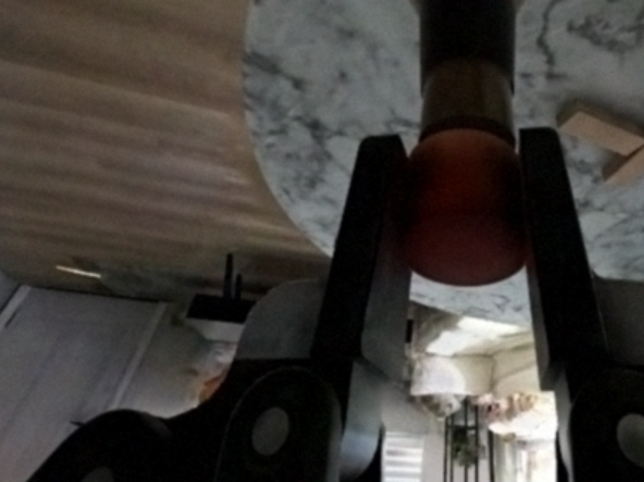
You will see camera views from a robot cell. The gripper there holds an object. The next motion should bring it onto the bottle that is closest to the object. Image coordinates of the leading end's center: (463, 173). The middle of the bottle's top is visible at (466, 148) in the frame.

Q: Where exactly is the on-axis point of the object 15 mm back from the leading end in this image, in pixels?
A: (460, 232)

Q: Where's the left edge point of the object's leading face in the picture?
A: (405, 171)

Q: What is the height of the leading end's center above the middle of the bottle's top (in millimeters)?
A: 4 mm

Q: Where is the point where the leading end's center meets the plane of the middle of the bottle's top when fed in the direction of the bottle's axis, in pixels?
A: (463, 156)

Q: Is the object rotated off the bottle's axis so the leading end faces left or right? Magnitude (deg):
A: Right, 1°

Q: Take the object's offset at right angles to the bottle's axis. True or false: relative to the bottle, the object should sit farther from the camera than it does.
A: False

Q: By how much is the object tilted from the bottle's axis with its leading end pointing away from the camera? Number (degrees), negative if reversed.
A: 9

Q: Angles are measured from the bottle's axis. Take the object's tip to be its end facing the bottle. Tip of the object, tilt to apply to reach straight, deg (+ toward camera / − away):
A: 9°

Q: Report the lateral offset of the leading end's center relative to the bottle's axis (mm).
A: 3 mm
